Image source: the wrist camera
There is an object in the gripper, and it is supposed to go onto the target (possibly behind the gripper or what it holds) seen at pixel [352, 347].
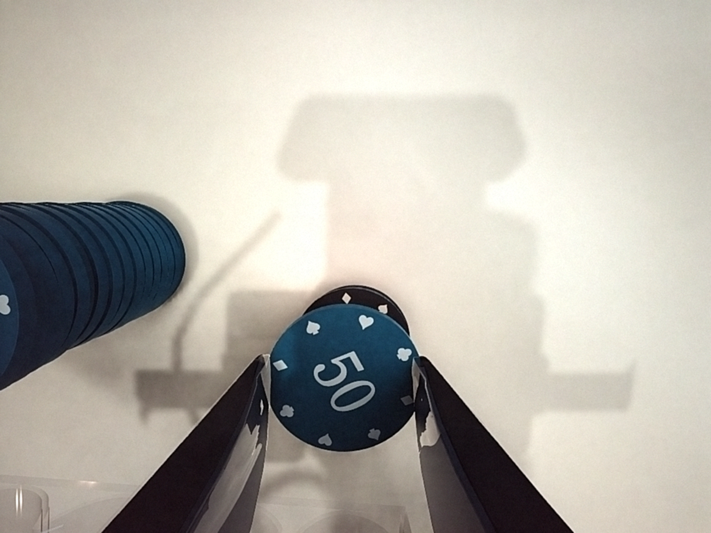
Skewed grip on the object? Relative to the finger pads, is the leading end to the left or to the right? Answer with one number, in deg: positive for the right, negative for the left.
0
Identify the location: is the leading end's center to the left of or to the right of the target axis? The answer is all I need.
left
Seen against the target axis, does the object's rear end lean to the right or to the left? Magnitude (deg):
right, 1°
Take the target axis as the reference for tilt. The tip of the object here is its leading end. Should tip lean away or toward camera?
away
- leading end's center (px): [345, 376]
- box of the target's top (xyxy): [292, 289, 411, 403]
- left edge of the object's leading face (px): [268, 374]
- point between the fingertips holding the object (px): [344, 374]
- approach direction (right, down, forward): [0.00, -0.07, 1.00]
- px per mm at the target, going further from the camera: 3.0
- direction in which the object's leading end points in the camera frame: [-0.02, -0.17, 0.98]
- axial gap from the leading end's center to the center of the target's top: 20.5 mm
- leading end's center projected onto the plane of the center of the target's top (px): [347, 347]
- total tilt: 6°
